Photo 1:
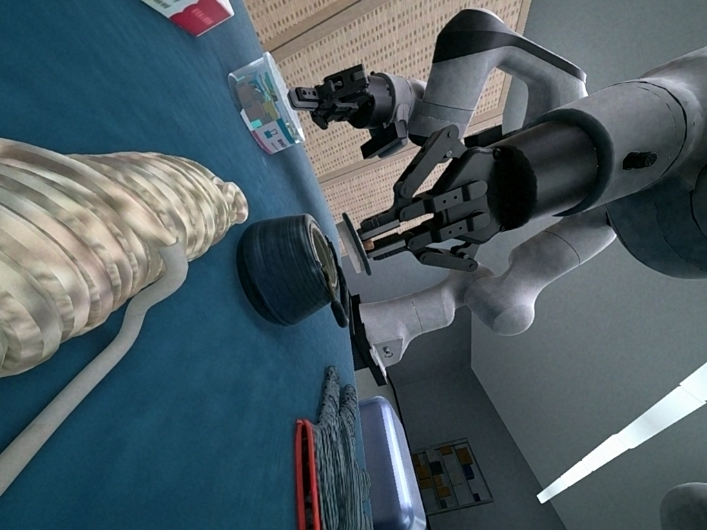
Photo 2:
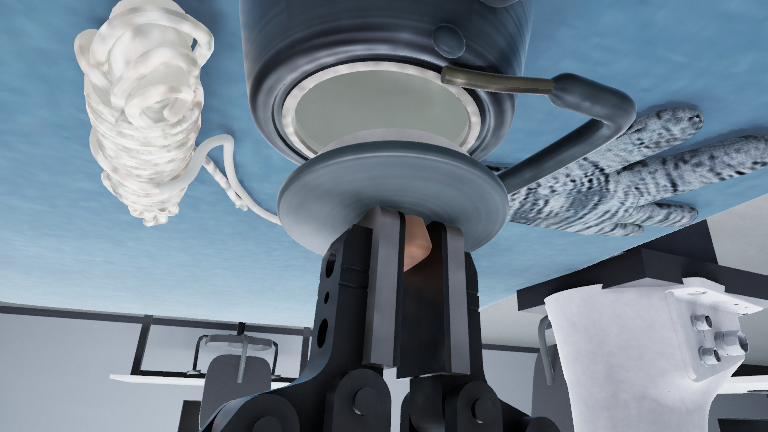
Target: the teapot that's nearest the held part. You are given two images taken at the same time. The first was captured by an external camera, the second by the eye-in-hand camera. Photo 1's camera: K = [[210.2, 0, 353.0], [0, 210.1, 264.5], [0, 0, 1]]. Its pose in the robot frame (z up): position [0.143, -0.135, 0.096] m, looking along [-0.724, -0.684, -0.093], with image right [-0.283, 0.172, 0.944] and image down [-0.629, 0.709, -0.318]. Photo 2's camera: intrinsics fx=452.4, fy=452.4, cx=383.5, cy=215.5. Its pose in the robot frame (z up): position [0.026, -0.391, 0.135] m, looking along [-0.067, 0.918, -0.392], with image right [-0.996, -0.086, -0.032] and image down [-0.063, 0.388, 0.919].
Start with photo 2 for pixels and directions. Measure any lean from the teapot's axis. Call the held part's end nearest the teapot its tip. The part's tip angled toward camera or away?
away
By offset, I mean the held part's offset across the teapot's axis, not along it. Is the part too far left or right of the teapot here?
right
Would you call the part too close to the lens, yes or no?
Yes
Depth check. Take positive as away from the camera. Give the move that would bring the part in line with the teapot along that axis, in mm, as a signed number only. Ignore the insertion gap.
+2
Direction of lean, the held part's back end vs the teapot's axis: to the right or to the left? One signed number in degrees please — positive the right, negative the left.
1
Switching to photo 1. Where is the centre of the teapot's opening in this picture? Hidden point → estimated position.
[325, 255]
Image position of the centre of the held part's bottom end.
[345, 249]
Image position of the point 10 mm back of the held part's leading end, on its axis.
[355, 245]
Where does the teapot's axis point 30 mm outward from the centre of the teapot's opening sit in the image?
[356, 244]
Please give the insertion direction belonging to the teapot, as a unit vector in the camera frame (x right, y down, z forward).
[-0.94, 0.32, 0.09]
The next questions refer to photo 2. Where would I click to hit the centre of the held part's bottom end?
[392, 184]
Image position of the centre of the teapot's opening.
[381, 131]
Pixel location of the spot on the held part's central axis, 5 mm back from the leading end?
[392, 198]
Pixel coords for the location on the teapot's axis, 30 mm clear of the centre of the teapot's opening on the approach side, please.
[377, 222]
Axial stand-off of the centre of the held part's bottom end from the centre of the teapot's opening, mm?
19 mm
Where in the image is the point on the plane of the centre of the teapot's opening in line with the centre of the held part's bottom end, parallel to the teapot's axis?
[393, 127]
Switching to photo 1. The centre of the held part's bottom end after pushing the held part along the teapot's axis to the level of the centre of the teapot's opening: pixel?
[326, 256]
